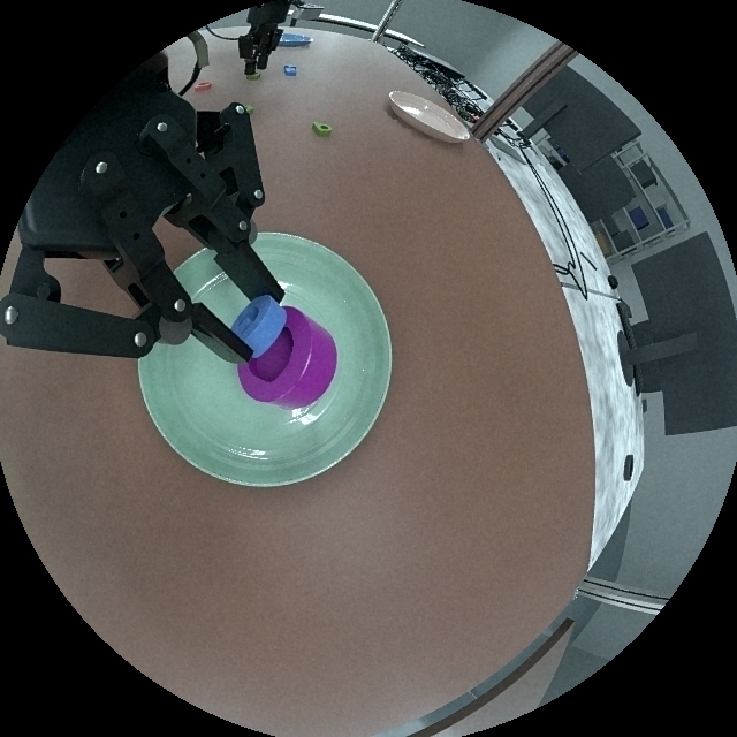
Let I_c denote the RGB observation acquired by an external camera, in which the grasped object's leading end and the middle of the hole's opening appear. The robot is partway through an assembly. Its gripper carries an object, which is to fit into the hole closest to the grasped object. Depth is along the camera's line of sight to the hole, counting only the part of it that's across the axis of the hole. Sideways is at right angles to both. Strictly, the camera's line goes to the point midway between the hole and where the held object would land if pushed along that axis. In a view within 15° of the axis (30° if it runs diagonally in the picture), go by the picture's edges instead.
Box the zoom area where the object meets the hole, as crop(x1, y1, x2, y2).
crop(190, 260, 330, 400)
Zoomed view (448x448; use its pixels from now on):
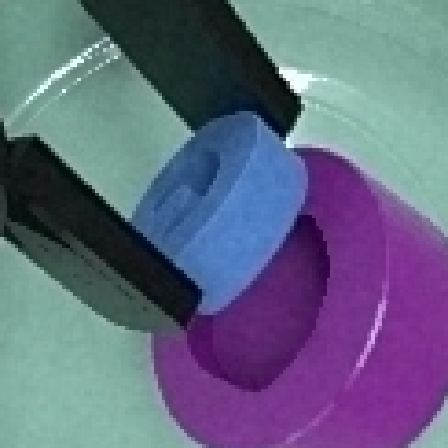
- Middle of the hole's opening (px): [255, 293]
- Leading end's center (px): [238, 231]
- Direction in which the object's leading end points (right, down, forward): [0.46, 0.49, 0.74]
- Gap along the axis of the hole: 7.6 mm
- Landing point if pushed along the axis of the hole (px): [268, 246]
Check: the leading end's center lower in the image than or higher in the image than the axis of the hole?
Higher
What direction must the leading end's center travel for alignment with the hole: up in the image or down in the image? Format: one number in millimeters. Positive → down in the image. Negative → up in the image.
+7.9
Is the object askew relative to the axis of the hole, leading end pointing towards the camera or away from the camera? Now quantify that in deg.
Towards, 14 degrees
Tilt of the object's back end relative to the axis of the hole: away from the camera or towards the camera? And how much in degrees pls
Away, 14 degrees
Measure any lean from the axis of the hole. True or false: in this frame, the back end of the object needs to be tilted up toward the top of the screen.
False
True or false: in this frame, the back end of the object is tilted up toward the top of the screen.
True
